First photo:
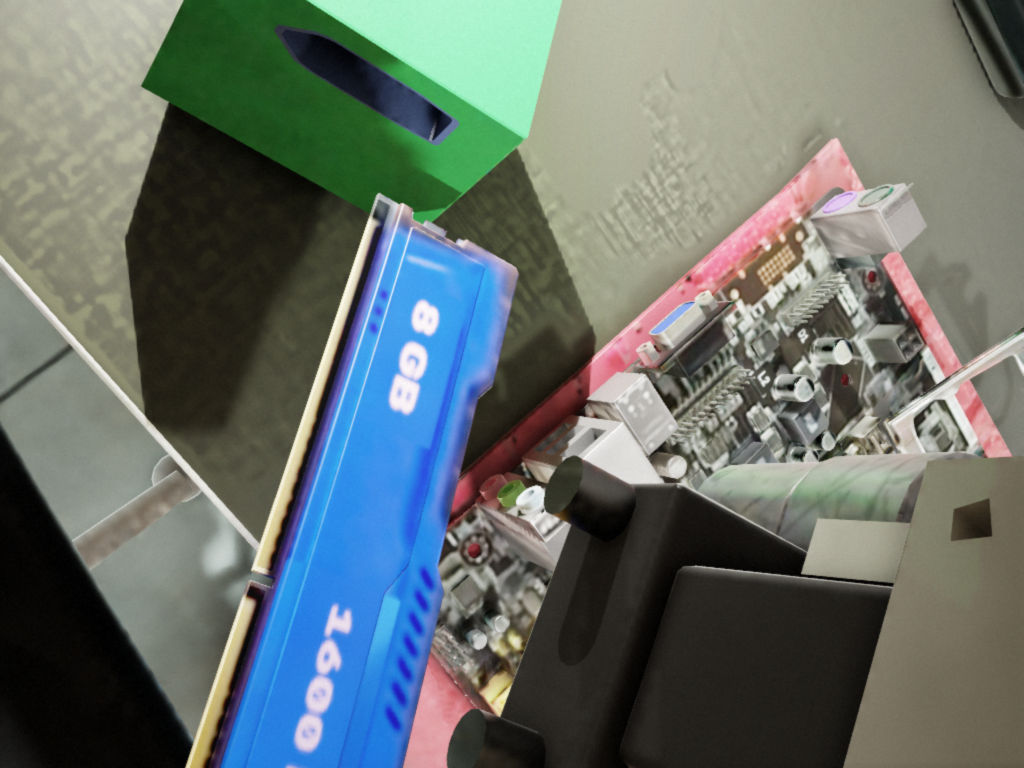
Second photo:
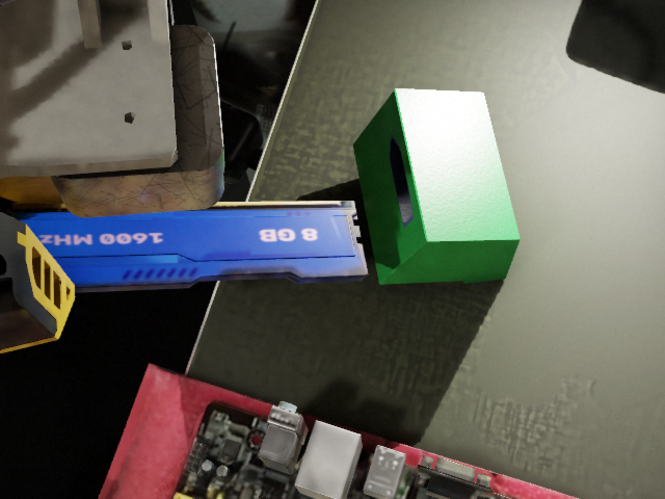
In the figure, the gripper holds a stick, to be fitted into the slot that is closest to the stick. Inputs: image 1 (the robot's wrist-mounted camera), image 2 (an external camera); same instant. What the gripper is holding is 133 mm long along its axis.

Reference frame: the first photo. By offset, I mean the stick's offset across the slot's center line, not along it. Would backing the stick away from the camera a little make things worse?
Yes
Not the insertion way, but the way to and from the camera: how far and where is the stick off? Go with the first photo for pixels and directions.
9 mm too far from the camera
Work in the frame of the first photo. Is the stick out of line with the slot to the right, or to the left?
right
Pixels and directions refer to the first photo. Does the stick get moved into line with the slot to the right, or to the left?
left
